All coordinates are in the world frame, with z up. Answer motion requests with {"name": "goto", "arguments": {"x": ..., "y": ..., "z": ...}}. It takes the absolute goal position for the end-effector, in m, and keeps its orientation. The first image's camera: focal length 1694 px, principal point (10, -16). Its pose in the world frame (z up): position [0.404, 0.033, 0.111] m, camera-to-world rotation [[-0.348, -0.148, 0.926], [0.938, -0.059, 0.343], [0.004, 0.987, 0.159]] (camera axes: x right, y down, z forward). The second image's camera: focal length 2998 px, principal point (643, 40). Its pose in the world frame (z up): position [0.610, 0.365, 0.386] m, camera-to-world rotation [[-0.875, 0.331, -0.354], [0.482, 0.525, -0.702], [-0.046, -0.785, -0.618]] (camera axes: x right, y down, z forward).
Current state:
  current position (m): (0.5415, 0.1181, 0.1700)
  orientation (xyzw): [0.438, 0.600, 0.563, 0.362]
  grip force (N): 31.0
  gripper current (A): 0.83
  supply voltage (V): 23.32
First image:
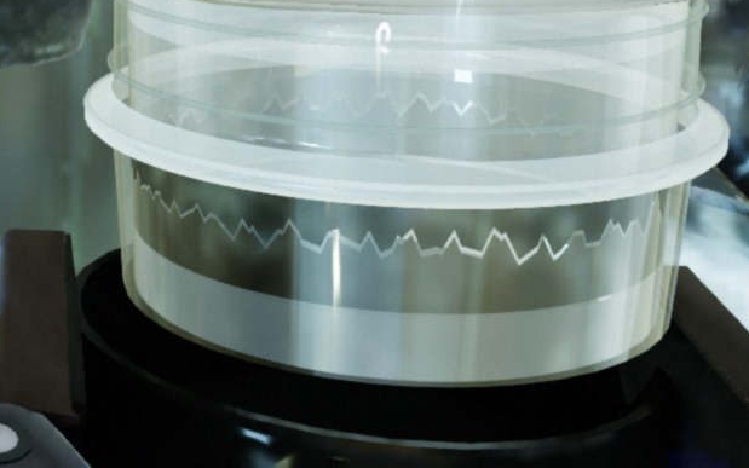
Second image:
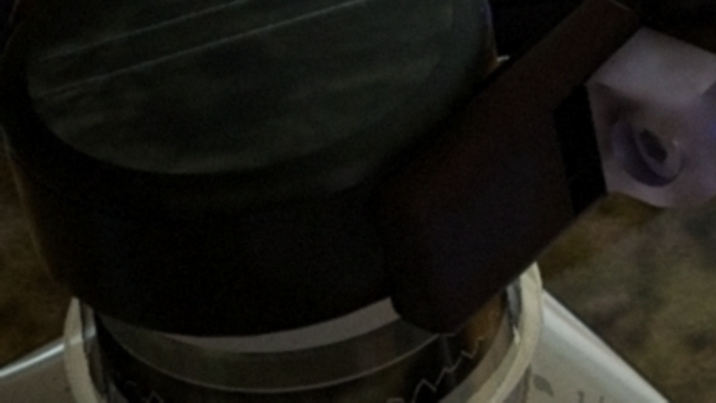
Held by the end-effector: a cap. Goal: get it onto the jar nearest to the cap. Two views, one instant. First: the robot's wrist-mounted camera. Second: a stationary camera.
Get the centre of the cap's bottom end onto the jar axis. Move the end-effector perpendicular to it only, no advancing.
{"name": "goto", "arguments": {"x": 0.5411, "y": 0.1207, "z": 0.1700}}
